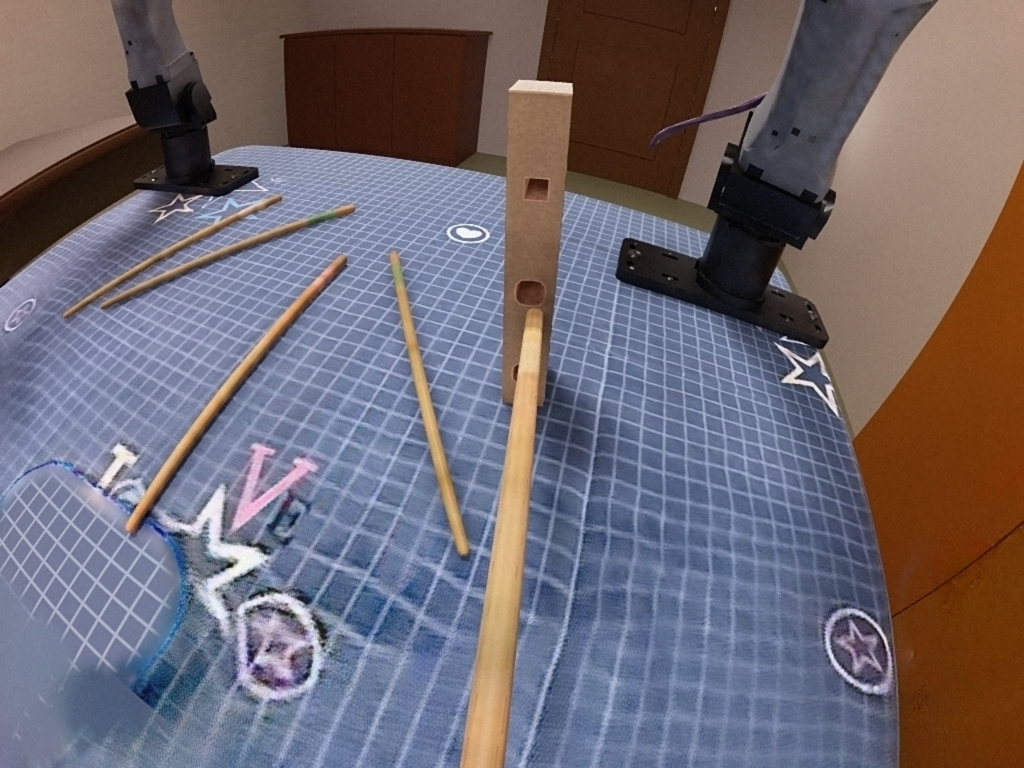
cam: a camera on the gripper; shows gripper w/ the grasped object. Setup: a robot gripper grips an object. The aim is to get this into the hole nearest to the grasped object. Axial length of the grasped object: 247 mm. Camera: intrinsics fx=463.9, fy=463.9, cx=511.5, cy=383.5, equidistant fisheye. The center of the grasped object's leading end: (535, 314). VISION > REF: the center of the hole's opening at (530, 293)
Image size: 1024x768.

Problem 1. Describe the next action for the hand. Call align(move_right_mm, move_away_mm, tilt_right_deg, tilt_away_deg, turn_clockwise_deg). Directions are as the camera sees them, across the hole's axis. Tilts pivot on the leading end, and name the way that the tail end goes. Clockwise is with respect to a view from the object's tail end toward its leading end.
align(-3.3, 0.5, 0, 12, 0)
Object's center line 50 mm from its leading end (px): (528, 376)
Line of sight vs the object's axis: 23 degrees
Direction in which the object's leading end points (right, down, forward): [0.09, -0.53, 0.84]
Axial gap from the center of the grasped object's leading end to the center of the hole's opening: 16 mm
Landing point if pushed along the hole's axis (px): (537, 293)
